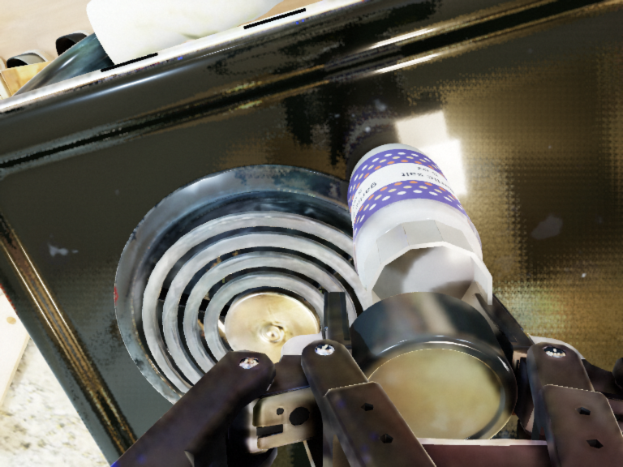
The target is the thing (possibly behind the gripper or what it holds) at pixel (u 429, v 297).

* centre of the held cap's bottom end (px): (416, 350)
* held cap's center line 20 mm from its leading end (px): (429, 400)
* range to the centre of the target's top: 15.9 cm
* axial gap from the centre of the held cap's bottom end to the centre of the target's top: 11 mm
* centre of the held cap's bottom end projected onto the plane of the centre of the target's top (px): (411, 328)
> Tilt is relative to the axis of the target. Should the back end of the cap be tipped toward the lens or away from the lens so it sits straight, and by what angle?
Toward the lens, 4°
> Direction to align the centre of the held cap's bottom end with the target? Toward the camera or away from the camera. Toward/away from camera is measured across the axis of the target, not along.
toward
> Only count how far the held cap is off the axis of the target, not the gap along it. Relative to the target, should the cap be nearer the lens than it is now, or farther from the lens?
Nearer
